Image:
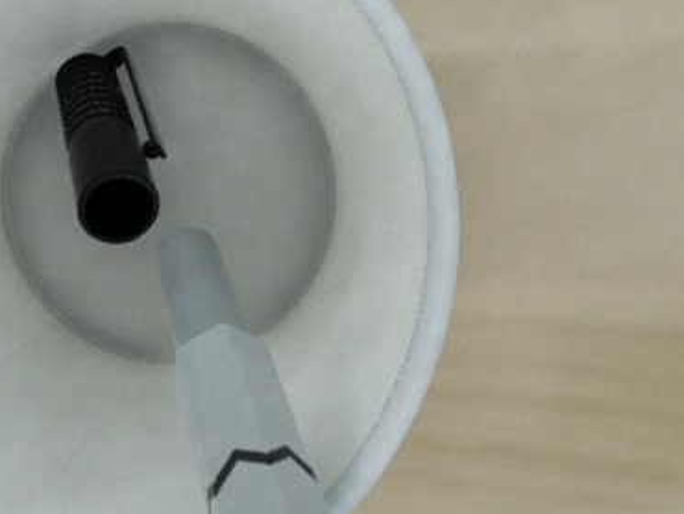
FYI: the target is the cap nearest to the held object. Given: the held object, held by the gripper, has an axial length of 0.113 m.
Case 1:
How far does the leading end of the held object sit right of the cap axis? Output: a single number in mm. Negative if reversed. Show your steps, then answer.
Leading end at [186, 256], cap at [119, 209]
Gap along the axis ≈ 20.8 mm
Pushed straight in, it lands at [162, 181]
Its miss has a component of 48.8 px right
Scale that way ≈ 6.81 px/mm
Offset = 48.8 / 6.81 = 7.2 mm
So: +7.2

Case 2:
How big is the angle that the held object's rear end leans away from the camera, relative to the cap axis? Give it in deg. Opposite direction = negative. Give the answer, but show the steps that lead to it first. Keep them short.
If it were straight, the held object would be seen about 34° from end-on
It's seen about 29° from end-on
Its rear end leans 34 - 29 = 5° toward the camera, so its leading end points away from the camera
So: -5

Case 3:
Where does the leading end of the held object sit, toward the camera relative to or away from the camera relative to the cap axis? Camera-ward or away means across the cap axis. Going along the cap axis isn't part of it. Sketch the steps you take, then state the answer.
Leading end at [186, 256], cap at [119, 209]
Gap along the axis ≈ 20.8 mm
Pushed straight in, it lands at [162, 181]
Its miss has a component of 13.9 px toward the camera
Scale that way ≈ 5.86 px/mm
Offset = 13.9 / 5.86 = 2.4 mm
So: Toward

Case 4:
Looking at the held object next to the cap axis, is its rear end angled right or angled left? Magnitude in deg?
Left, 1 deg

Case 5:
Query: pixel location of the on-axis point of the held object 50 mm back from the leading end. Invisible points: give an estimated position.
[261, 497]

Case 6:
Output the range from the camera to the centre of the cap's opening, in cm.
19.5 cm

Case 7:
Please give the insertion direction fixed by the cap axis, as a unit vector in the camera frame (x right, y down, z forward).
[-0.20, -0.42, 0.89]
